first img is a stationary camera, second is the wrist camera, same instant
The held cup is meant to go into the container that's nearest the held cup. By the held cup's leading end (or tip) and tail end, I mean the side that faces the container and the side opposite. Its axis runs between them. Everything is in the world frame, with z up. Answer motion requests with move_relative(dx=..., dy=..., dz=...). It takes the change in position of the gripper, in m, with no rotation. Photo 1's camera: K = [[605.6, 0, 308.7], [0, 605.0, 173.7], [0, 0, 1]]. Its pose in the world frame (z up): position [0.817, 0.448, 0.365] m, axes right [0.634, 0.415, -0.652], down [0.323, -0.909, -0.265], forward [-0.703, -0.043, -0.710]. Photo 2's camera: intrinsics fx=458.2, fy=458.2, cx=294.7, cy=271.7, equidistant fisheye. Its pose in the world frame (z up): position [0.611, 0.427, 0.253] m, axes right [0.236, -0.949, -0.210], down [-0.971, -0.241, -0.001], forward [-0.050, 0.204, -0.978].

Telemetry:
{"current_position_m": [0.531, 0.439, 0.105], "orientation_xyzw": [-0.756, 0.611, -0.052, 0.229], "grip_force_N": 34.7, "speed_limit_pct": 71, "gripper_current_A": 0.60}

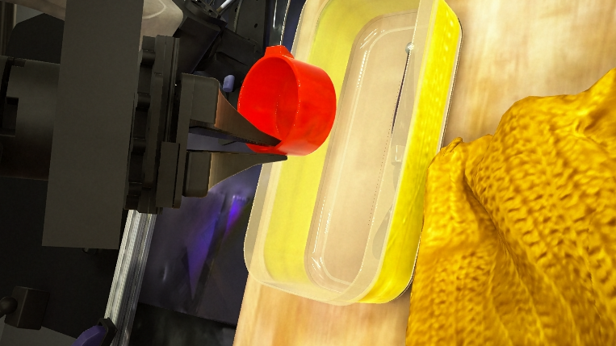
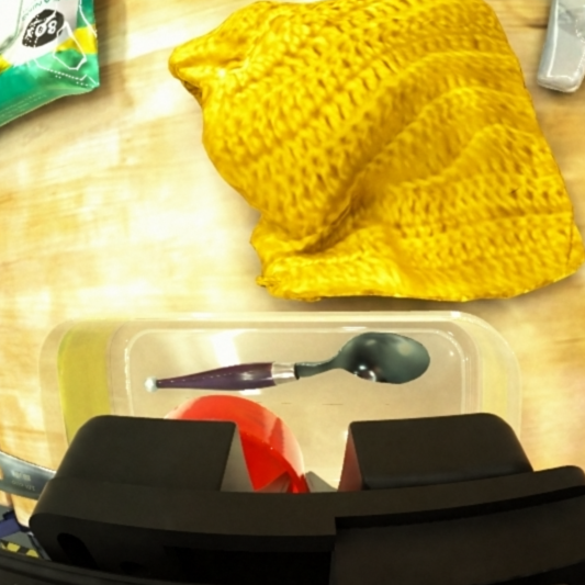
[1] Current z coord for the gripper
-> 0.105 m
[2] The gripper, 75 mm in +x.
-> move_relative(dx=0.075, dy=0.000, dz=0.000)
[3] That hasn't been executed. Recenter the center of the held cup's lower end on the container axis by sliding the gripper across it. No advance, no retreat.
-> move_relative(dx=-0.001, dy=0.001, dz=0.000)
